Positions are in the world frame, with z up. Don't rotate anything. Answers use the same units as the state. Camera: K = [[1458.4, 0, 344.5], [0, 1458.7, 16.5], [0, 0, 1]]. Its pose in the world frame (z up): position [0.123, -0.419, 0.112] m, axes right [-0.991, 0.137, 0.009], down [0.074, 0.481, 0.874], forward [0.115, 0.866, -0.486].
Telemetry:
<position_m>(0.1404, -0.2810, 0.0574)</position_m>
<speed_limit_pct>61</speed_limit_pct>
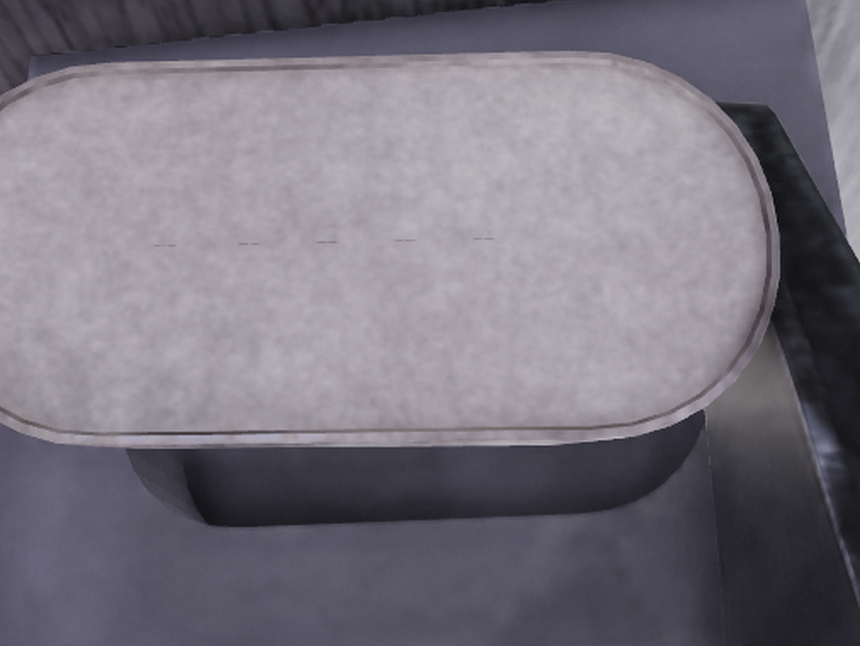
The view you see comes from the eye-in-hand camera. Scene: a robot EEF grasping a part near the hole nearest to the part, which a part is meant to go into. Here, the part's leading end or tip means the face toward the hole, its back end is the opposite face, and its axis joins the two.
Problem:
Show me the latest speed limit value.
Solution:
61%
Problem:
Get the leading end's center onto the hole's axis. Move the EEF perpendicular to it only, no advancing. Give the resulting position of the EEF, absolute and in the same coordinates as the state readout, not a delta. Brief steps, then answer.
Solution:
Now at (0.1404, -0.2810, 0.0574)
Move by (-0.0001, 0.0000, 0.0027)
x: 0.1404 - 0.0001 = 0.1403
y: -0.2810 + 0.0000 = -0.2810
z: 0.0574 + 0.0027 = 0.0601
Final answer: (0.1403, -0.2810, 0.0601)
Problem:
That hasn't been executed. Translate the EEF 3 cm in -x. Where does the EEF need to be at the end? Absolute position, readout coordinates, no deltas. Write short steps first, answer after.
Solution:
Now at (0.1404, -0.2810, 0.0574)
Move by (-0.0300, 0.0000, 0.0000)
x: 0.1404 - 0.0300 = 0.1104
y: -0.2810 + 0.0000 = -0.2810
z: 0.0574 + 0.0000 = 0.0574
Final answer: (0.1104, -0.2810, 0.0574)
